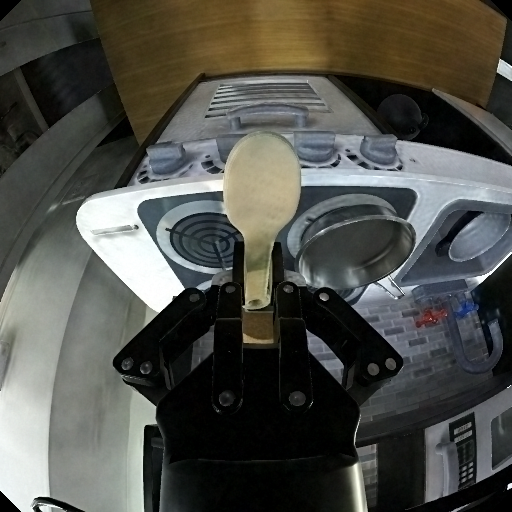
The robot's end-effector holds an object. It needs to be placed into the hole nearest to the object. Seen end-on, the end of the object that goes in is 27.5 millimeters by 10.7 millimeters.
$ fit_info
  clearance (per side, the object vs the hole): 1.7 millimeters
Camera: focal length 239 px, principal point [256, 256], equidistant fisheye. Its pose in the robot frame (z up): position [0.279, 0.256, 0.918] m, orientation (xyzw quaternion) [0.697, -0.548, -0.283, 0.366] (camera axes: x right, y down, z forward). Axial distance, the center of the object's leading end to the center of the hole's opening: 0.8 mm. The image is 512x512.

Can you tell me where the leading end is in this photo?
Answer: [254, 305]
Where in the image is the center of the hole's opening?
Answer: [263, 304]
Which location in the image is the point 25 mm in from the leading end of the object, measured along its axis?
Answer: [255, 291]
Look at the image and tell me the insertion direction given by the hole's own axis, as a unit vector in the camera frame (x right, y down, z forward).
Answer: [-0.03, 0.57, 0.82]
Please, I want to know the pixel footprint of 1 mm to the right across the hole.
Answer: 1.1
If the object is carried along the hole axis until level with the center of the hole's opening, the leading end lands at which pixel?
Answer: [254, 305]
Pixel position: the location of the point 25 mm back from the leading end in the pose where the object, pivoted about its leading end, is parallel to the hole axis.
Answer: [255, 293]
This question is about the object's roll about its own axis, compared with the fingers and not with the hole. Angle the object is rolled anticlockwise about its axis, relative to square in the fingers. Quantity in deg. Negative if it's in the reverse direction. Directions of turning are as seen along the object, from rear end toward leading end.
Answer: +7
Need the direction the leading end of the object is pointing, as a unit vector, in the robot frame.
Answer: [-0.98, -0.20, 0.06]
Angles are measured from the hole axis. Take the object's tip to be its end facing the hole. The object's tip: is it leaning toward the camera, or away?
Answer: toward
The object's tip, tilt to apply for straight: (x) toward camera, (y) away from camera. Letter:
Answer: y
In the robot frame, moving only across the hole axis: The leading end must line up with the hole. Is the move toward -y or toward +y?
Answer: -y
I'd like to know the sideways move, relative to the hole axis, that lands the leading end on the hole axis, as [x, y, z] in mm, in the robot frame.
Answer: [1.8, -8.5, -1.0]
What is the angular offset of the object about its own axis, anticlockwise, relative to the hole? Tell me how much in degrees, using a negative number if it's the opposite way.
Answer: +7
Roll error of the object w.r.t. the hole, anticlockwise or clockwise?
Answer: anticlockwise
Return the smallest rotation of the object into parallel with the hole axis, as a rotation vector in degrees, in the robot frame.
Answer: [1, -4, 0]
